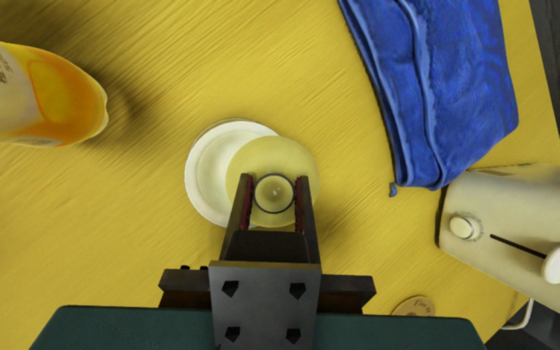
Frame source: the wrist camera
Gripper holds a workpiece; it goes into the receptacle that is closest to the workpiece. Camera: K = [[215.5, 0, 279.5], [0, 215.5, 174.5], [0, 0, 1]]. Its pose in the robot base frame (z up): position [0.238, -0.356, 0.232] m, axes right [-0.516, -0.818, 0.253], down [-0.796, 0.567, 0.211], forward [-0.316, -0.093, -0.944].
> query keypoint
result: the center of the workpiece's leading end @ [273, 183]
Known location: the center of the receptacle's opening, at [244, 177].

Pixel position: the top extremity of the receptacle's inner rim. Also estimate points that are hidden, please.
[242, 122]
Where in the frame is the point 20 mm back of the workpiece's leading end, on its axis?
[273, 189]
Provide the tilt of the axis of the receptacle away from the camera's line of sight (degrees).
14
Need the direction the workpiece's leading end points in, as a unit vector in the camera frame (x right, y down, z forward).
[-0.05, -0.20, 0.98]
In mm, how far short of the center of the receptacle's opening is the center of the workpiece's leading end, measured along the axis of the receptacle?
Hard to tell from nearly end-on: roughly 0 to 17 mm. A side view would settle it.
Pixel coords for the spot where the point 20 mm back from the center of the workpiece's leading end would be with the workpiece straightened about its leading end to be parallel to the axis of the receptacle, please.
[279, 190]
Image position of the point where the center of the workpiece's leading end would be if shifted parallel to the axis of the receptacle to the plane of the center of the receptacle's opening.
[270, 180]
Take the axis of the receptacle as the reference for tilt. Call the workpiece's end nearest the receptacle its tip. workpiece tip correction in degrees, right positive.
-12
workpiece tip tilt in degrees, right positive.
12
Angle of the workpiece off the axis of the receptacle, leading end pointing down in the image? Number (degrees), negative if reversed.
+1
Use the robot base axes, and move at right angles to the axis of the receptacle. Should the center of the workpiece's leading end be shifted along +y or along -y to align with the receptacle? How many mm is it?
17 mm +y
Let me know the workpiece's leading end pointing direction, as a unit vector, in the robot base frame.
[-0.13, -0.16, -0.98]
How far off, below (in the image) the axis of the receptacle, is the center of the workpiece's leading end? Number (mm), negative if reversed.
+4
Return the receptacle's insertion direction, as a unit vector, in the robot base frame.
[0.00, 0.00, -1.00]
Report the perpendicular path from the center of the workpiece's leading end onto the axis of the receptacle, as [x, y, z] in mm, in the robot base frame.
[14.6, 16.6, 0.0]
